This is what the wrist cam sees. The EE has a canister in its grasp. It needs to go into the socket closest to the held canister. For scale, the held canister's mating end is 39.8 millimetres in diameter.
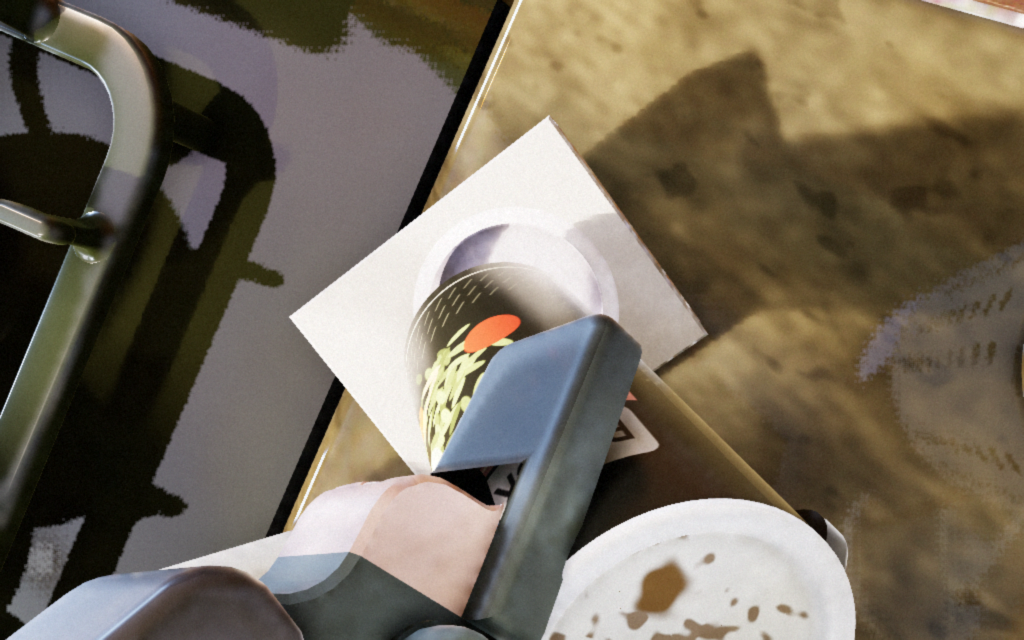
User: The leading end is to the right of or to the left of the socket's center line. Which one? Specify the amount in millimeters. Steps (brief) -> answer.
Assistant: Leading end at [498, 353], socket at [515, 311]
Gap along the axis ≈ 19.1 mm
Pushed straight in, it lands at [507, 332]
Its miss has a component of 7.7 px left
Scale that way ≈ 4.33 px/mm
Offset = 7.7 / 4.33 = 1.8 mm
Final answer: Left, 1.8 mm

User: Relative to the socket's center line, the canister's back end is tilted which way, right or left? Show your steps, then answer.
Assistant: Leading end at [498, 353]
50 mm back along its center line: [567, 471]
If it were straight, that would be at [463, 438]
The difference has a component of 102.3 px right
At about 6.71 px/mm, that's 102.3 / 6.71 = 15.2 mm
Its back end leans asin(15.2 / 50) = 18° that way, so its leading end points left
Final answer: Right

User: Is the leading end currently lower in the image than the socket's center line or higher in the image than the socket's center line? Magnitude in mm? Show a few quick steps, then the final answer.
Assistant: Leading end at [498, 353], socket at [515, 311]
Gap along the axis ≈ 19.1 mm
Pushed straight in, it lands at [507, 332]
Its miss has a component of 21.2 px toward the bottom of the picture
Scale that way ≈ 4.25 px/mm
Offset = 21.2 / 4.25 = 5.0 mm
Final answer: Lower, 5.0 mm

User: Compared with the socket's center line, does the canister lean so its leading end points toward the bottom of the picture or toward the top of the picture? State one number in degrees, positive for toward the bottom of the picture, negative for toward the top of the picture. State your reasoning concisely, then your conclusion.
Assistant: Leading end at [498, 353]
50 mm back along its center line: [567, 471]
If it were straight, that would be at [463, 438]
The difference has a component of 36.8 px toward the bottom of the picture
At about 6.34 px/mm, that's 36.8 / 6.34 = 5.8 mm
Its back end leans asin(5.8 / 50) = 7° that way, so its leading end points toward the top of the picture
Final answer: -7

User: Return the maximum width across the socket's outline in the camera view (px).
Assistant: 176 px

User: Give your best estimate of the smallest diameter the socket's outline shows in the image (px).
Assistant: 171 px

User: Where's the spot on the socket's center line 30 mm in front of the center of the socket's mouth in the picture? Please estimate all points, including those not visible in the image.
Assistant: [502, 342]

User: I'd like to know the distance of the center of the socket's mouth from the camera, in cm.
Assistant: 18.4 cm

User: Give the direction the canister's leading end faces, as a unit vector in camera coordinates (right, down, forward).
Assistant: [-0.22, -0.32, 0.92]
